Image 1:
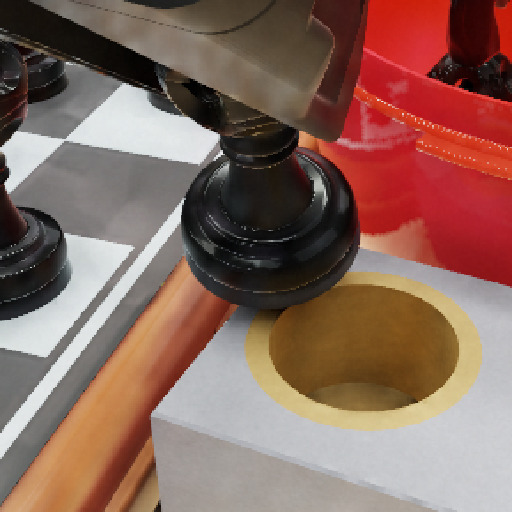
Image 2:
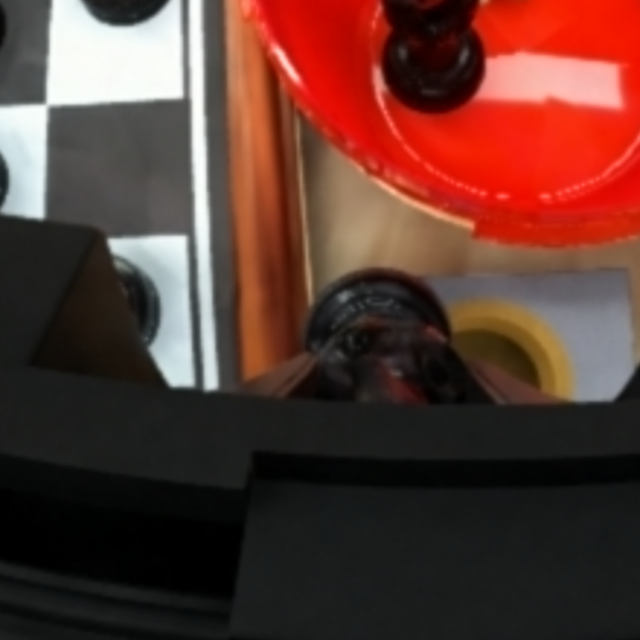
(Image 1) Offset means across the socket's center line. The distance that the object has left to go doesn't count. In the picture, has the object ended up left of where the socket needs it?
Yes
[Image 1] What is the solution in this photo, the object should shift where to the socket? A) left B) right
B
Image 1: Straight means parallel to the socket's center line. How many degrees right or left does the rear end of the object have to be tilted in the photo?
3° right.
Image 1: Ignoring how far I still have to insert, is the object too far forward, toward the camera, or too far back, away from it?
It's too far back.
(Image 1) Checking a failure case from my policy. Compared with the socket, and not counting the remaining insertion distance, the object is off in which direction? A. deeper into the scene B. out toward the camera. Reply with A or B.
A
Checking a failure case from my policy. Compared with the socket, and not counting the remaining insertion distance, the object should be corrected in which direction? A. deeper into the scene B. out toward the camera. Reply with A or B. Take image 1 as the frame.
B
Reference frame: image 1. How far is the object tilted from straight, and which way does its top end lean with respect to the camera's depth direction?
18 degrees, top end toward the camera
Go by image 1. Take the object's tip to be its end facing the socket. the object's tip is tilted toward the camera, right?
no
